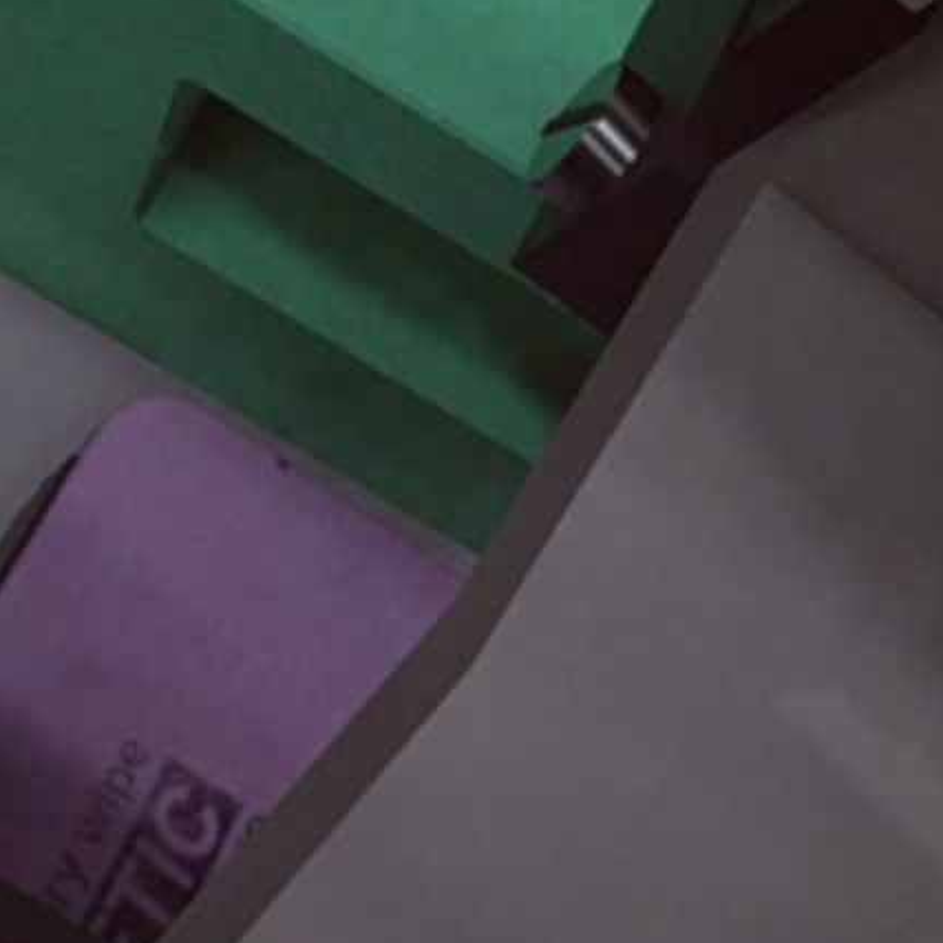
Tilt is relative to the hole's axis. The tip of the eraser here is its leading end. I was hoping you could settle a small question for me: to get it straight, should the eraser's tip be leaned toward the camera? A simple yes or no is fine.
Yes

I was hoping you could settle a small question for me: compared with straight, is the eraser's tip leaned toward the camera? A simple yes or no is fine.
No

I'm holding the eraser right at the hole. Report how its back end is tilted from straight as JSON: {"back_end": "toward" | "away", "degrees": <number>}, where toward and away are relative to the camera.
{"back_end": "toward", "degrees": 3.4}

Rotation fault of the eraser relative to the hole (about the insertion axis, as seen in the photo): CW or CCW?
CW

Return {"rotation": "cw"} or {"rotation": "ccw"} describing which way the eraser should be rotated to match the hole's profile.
{"rotation": "ccw"}

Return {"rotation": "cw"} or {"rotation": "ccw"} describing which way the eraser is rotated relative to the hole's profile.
{"rotation": "cw"}

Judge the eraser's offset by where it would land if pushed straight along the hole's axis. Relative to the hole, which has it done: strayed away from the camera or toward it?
away

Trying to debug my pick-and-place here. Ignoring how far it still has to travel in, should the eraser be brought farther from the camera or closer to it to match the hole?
Closer
